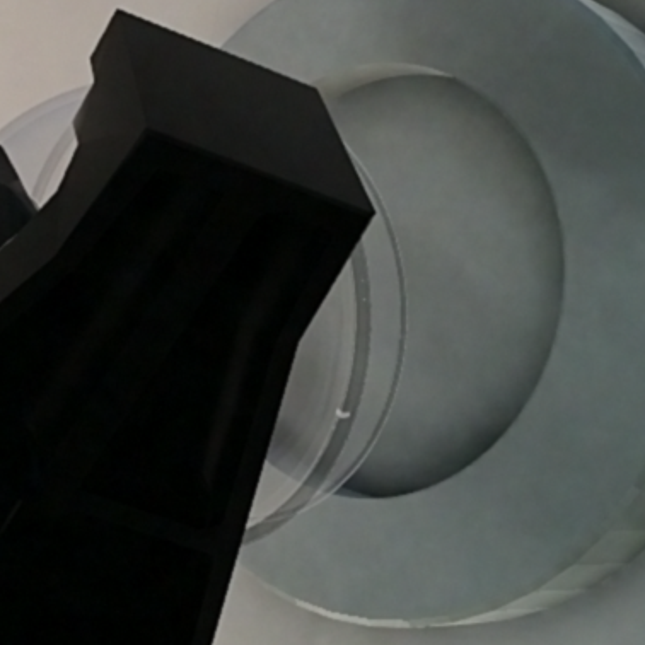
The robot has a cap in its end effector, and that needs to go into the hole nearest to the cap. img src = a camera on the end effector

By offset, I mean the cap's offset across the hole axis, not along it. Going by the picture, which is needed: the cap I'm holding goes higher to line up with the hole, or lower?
higher

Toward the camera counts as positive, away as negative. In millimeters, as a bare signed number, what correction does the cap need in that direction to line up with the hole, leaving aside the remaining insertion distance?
7.1

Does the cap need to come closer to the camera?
Yes.

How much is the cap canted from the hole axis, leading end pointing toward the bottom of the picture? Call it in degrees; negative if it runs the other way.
-6

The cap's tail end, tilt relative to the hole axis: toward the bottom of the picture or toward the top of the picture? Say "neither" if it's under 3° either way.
Down

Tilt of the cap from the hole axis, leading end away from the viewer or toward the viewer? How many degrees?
1° away

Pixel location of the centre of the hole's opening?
[355, 275]

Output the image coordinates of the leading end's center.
[224, 304]

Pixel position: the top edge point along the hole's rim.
[388, 62]

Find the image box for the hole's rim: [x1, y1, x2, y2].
[194, 64, 564, 497]

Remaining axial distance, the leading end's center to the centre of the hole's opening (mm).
27.9 mm

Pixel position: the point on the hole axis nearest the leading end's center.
[261, 257]

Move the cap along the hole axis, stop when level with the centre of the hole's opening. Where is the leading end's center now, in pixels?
[318, 318]

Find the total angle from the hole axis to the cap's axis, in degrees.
7
